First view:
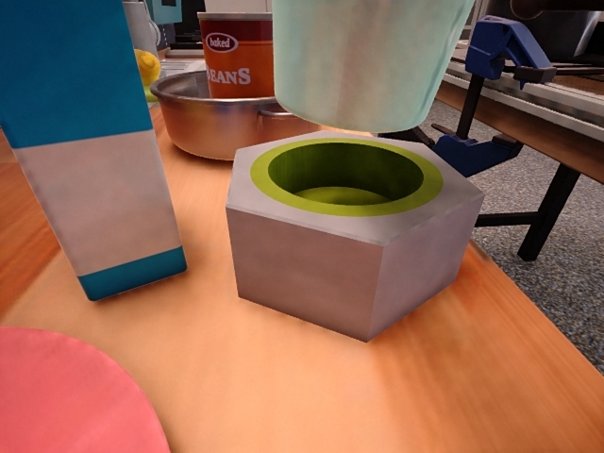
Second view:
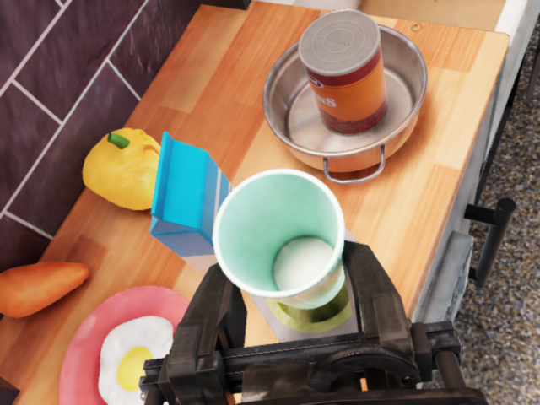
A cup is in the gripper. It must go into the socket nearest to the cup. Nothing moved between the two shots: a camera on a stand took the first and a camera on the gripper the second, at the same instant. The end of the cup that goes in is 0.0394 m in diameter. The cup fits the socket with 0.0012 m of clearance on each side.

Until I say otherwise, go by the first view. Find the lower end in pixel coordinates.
(348, 107)
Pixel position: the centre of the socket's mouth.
(344, 167)
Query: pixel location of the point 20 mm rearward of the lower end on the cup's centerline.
(366, 12)
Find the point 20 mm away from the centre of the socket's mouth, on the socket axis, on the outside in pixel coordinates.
(350, 90)
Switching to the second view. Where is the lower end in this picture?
(306, 270)
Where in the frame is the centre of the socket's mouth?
(312, 281)
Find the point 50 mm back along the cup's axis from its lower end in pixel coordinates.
(285, 242)
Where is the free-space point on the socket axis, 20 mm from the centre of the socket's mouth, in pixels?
(304, 268)
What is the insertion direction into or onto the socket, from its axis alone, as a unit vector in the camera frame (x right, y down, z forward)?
[0.28, 0.43, 0.86]
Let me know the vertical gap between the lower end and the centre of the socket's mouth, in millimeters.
15.8 mm
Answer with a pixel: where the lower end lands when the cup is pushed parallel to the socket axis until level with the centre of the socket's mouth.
(313, 279)
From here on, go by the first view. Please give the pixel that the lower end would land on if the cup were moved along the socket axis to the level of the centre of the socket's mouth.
(343, 166)
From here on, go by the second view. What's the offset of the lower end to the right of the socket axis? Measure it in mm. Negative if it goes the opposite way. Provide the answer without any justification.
0.4
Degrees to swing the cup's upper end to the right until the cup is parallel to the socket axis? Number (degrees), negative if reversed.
-3
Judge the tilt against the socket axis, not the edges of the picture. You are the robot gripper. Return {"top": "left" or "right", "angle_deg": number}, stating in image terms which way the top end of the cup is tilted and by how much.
{"top": "right", "angle_deg": 3}
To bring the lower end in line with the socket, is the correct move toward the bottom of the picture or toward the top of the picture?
down
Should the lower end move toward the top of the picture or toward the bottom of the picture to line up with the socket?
down
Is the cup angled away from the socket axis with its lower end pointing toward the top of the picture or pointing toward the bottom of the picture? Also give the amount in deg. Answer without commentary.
up, 6 degrees
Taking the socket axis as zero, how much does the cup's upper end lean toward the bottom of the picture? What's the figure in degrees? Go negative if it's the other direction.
6
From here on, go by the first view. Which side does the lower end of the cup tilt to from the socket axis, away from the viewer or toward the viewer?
away
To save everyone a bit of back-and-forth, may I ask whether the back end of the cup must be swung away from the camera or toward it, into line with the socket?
Away
